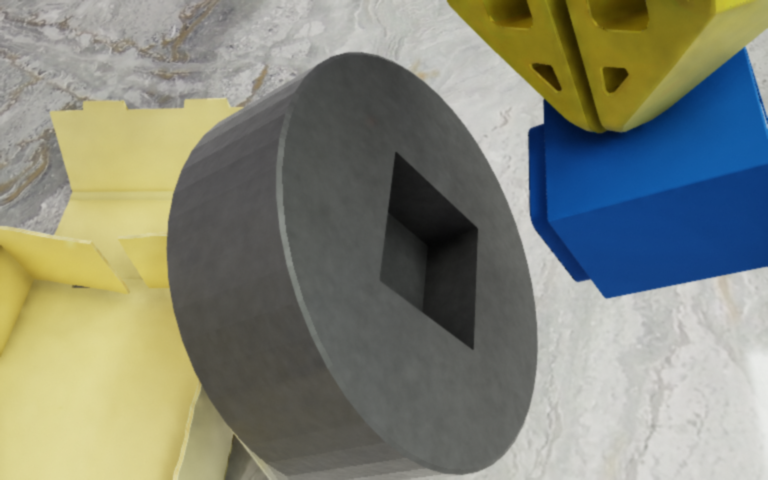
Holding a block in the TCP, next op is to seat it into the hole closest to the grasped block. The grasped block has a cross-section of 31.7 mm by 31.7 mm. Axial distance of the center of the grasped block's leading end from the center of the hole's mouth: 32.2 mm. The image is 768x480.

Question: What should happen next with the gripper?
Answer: Swing the block's back end 4° toward the top of the picture and 4° nearer to the camera, pivoting on its leading end. Then push it straight in.
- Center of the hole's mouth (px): [434, 251]
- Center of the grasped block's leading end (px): [553, 205]
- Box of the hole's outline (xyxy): [379, 150, 478, 350]
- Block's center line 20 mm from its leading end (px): [648, 179]
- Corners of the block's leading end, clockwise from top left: [527, 122], [573, 191], [579, 288], [528, 223]
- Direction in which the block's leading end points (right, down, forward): [-0.83, 0.24, 0.50]
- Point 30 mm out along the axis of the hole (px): [547, 212]
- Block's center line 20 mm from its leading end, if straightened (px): [644, 174]
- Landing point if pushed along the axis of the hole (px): [431, 248]
